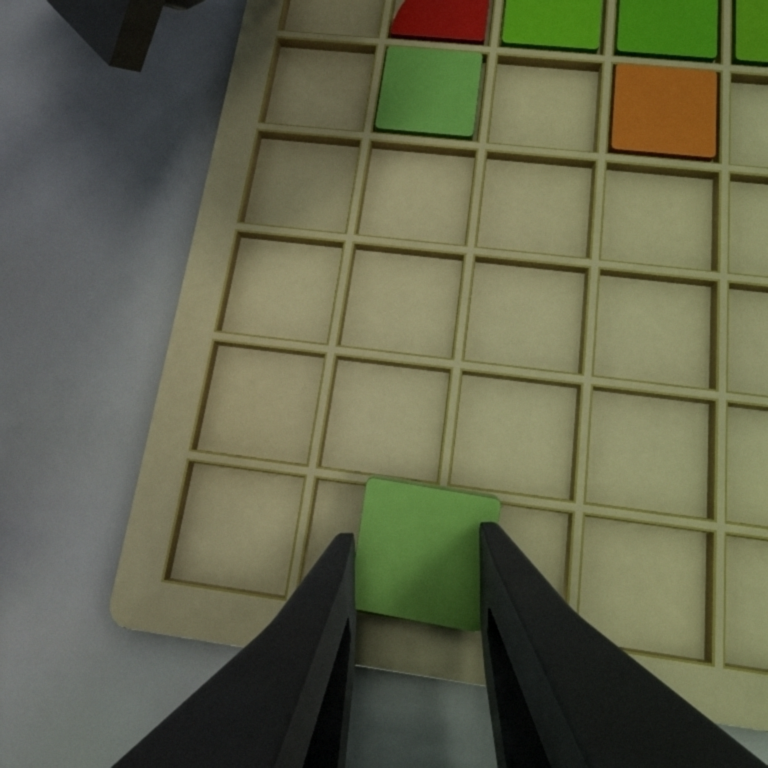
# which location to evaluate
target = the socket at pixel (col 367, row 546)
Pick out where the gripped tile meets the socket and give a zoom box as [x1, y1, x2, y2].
[200, 328, 640, 768]
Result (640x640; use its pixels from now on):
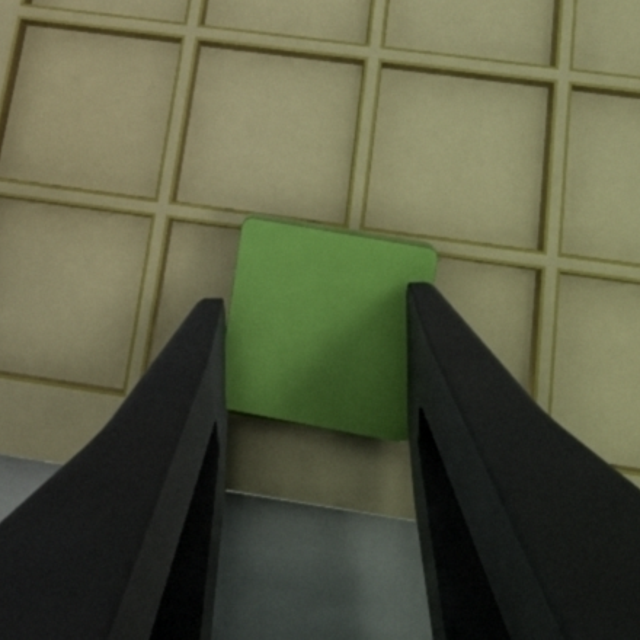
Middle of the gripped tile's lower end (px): (326, 320)
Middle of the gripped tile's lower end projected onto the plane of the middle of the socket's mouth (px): (325, 318)
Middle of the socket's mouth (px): (243, 317)
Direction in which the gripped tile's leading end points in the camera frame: [0.11, -0.02, 0.99]
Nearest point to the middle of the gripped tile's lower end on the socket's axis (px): (234, 320)
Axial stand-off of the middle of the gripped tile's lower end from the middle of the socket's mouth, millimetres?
Unclear from nearly end-on: about 11 to 26 mm. A look from the side would settle it.
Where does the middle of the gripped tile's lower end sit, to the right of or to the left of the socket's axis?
Right
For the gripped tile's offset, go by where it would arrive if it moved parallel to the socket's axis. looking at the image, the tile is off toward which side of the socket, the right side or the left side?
the right side
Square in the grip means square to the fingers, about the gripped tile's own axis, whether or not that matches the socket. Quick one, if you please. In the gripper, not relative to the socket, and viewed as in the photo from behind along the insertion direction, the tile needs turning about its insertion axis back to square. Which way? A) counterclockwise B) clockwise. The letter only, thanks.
A
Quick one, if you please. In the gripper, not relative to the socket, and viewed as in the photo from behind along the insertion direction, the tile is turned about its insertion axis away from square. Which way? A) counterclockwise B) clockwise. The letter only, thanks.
B
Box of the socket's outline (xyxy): [140, 218, 343, 423]
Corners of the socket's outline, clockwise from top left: (169, 218), (343, 242), (322, 423), (140, 395)
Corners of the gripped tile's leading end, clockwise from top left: (246, 211), (437, 243), (407, 432), (218, 396)
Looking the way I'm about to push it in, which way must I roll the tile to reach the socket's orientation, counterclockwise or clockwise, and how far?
Counterclockwise, 2°.
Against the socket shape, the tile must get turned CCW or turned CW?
CCW
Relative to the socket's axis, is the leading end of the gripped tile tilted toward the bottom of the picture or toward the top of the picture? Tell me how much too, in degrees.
15° up
